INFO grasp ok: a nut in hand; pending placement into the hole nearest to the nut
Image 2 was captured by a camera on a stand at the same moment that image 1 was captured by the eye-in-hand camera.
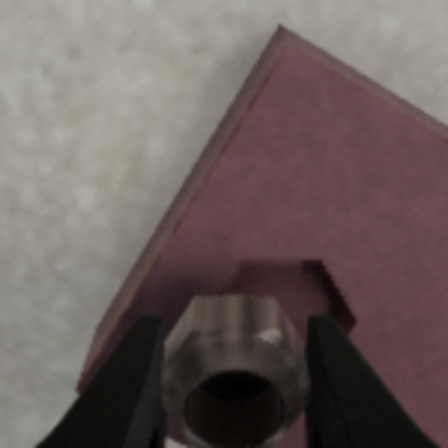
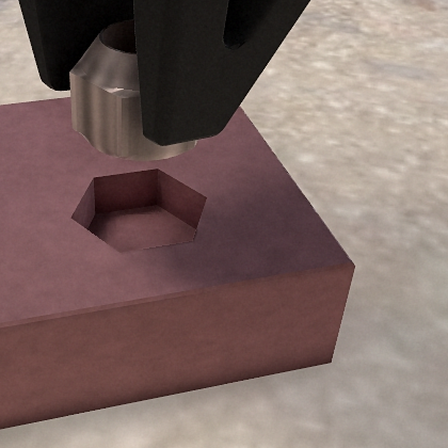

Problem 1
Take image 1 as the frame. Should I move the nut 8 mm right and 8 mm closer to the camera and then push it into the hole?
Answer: No. That move goes the wrong way. Shift the nut 8 mm right and 8 mm farther from the camera. Then slide it straight in.
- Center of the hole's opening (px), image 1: [280, 321]
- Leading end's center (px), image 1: [234, 350]
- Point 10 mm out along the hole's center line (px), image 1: [283, 349]
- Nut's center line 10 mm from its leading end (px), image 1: [234, 388]
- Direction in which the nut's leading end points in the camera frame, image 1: [-0.01, -0.25, 0.97]
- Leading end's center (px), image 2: [142, 129]
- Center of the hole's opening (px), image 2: [140, 207]
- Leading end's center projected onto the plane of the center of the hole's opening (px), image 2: [141, 244]
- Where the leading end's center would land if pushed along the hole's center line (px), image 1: [234, 282]

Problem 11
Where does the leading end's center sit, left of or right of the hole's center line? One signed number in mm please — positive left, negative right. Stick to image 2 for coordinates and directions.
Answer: 0
